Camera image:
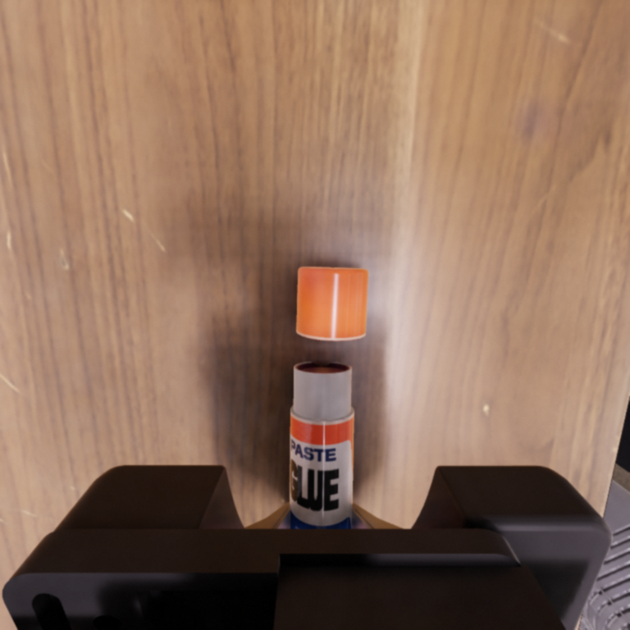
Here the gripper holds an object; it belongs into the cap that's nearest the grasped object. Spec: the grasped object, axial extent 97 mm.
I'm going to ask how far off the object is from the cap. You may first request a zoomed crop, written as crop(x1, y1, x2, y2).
crop(200, 310, 500, 610)
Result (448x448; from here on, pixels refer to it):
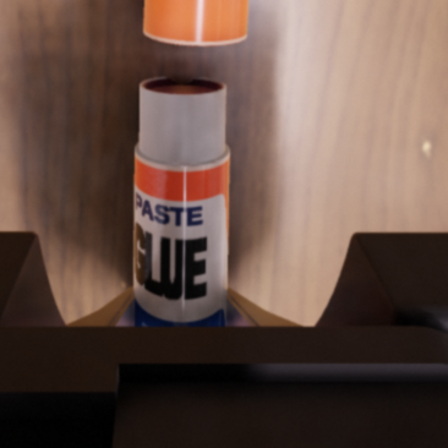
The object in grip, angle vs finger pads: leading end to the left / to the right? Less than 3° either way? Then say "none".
none
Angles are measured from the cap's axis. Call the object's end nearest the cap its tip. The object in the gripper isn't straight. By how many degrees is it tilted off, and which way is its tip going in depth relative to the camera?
6°, tip away from the camera
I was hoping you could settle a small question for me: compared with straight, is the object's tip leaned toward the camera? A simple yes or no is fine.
No
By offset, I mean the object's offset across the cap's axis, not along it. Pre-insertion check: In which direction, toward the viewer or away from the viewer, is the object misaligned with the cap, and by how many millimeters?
Away from the viewer, 3.8 mm
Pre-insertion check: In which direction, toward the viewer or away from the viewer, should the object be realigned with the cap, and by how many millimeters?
Toward the viewer, 3.8 mm
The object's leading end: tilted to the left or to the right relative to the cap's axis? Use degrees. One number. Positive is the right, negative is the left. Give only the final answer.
-1
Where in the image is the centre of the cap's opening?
(194,33)
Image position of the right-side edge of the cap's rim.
(243,35)
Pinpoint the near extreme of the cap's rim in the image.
(195,45)
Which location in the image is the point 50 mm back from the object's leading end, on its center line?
(180,257)
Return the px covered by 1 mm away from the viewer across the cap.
0.8
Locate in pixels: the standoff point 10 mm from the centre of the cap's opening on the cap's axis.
(193,69)
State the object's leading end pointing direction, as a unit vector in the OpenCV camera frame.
[0.01, -1.00, -0.06]
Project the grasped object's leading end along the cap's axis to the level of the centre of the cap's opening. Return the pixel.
(184,29)
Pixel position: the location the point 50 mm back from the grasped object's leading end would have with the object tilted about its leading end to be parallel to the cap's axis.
(177,244)
